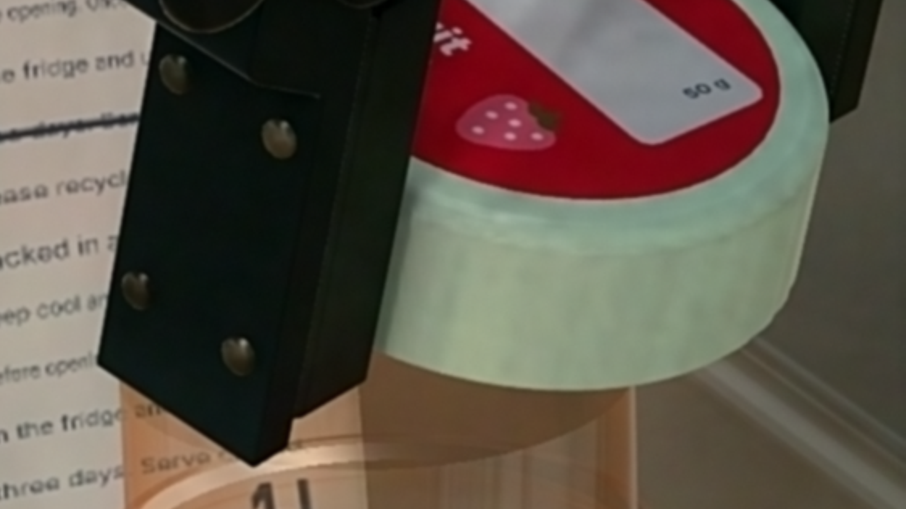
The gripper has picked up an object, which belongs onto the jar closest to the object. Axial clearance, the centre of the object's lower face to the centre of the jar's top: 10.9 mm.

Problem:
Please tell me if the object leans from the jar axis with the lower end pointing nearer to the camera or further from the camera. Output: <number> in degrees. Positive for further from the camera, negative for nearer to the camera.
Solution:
15
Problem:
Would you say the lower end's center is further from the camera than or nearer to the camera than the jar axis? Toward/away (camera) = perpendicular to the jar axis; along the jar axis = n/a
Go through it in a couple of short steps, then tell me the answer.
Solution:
Lower end at (503,208), jar at (376,368)
Gap along the axis ≈ 10.9 mm
Pushed straight on, it lands at (506,317)
Its miss has a component of 45.5 px further from the camera
Scale that way ≈ 4.05 px/mm
Offset = 45.5 / 4.05 = 11.2 mm
Final answer: Further
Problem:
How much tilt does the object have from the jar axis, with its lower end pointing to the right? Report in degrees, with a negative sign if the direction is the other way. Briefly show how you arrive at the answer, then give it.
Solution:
Lower end at (503,208)
10 mm back along its center line: (521,122)
If it were straight, that would be at (499,107)
The difference has a component of 21.8 px to the right
At about 10.91 px/mm, that's 21.8 / 10.91 = 2.0 mm
Its upper end leans asin(2.0 / 10) = 12° that way, so its lower end points to the left
Final answer: -12
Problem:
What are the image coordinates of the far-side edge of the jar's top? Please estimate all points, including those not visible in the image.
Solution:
(374,272)
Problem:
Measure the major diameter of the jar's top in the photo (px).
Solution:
515 px
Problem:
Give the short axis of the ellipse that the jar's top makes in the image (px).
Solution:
194 px
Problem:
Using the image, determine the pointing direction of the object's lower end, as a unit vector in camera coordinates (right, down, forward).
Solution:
[-0.13, 0.80, 0.59]
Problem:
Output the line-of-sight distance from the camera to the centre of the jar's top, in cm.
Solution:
74.2 cm
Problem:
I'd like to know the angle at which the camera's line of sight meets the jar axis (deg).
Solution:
68°
